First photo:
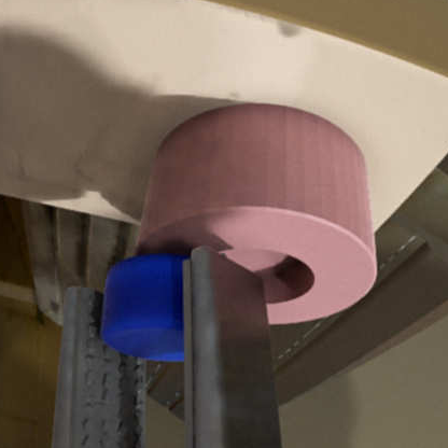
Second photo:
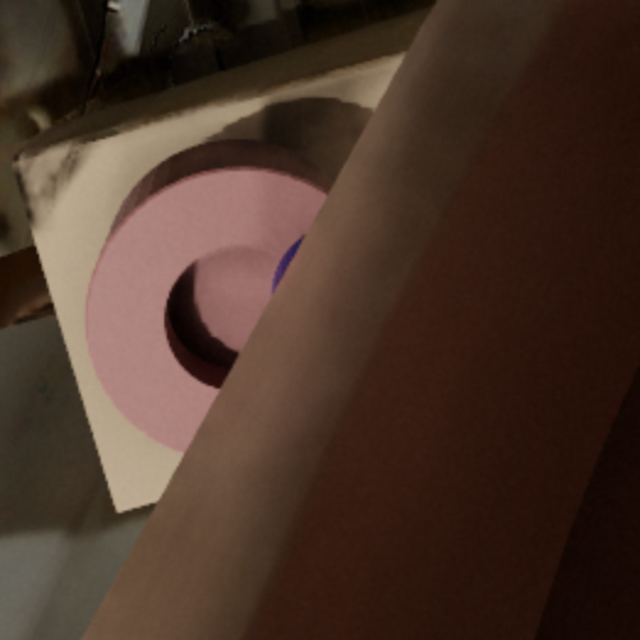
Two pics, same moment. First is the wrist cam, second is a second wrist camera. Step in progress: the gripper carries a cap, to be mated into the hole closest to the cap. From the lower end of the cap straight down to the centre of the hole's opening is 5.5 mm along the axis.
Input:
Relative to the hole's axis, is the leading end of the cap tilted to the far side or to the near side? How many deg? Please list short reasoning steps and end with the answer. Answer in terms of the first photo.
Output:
If it were straight, the cap would be seen about 65° from end-on
It's seen about 66° from end-on
Its back end leans 66 - 65 = 1° to the far side, so its leading end points to the near side
=> Near side, 1 degree
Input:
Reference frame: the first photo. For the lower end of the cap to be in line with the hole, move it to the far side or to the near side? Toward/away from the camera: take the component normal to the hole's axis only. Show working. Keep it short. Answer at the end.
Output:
The first photo: leading end at [167, 282], hole at [254, 279]
The second photo: leading end at [347, 296], hole at [241, 318]
Let g be the gap along the axis, d the offset away from the first photo's camera, and s the offset to the right in the first photo
s ≈ -22.2 mm
In the first photo it looks 2.4 mm out along the axis: 0.89 g + 0.45 d + 0.04 s = 2.4
In the second photo it looks -1.8 mm out along the axis: 0.39 g - 0.87 d + 0.31 s = -1.8
Solving: g = 5.4 mm, d = -3.4 mm
=> Far side
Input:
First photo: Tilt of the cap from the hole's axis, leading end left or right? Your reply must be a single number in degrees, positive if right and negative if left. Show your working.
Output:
Leading end at [167, 282]
10 mm back along its center line: [165, 319]
If it were straight, that would be at [161, 318]
The difference has a component of 3.9 px right
At about 4.06 px/mm, that's 3.9 / 4.06 = 1.0 mm
Its back end leans asin(1.0 / 10) = 6° that way, so its leading end points left
=> -6
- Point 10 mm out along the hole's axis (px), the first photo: [251, 314]
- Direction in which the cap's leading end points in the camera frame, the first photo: [0.07, -0.85, 0.52]
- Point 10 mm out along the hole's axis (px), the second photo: [243, 339]
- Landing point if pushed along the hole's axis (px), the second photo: [343, 286]
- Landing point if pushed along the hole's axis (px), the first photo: [171, 263]
